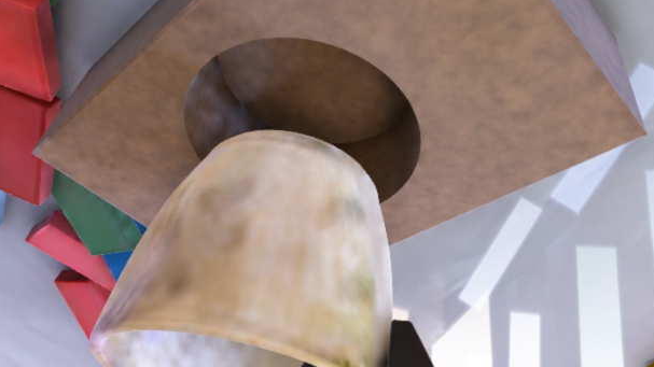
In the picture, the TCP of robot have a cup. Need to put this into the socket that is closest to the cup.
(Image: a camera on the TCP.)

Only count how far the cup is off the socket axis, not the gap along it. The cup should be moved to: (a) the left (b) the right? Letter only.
a
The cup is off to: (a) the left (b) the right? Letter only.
b
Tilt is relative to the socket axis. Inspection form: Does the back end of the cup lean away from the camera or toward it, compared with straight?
The back end leans 9° away from the camera.
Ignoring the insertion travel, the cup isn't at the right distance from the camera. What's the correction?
Bring it closer to the camera.
